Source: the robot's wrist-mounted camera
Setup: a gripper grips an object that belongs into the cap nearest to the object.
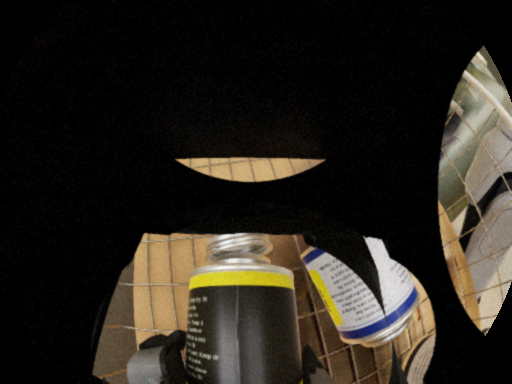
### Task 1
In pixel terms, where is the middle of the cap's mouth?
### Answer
x=239, y=255
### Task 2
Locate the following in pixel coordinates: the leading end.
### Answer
x=241, y=263
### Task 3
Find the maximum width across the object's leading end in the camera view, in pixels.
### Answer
58
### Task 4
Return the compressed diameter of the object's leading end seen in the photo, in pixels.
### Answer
19
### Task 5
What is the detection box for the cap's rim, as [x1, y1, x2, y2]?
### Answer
[207, 244, 269, 263]
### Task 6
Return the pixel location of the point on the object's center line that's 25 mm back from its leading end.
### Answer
x=241, y=299
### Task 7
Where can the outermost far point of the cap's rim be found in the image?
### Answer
x=240, y=261
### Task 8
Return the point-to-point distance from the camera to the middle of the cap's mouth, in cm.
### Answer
13.2 cm
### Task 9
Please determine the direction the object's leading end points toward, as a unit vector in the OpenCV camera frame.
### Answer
[-0.04, -0.75, 0.66]
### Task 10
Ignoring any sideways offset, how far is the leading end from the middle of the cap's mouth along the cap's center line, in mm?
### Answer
5.9 mm
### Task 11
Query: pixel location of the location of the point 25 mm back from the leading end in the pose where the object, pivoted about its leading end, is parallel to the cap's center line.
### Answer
x=249, y=298
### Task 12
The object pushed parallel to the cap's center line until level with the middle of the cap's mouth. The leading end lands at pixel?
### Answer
x=239, y=255
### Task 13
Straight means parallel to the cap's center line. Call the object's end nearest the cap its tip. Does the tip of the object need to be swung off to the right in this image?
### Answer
No.
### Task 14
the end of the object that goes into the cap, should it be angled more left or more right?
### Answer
left
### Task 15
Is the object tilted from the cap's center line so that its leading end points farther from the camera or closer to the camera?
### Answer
farther
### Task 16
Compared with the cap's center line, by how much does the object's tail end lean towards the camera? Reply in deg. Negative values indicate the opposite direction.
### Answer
8.2
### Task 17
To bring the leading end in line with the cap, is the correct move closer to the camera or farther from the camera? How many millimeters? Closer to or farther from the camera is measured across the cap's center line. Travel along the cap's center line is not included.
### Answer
Can't tell exactly from this view: probably between 7.0 mm closer and 6.0 mm farther. A closer look or another angle would help.
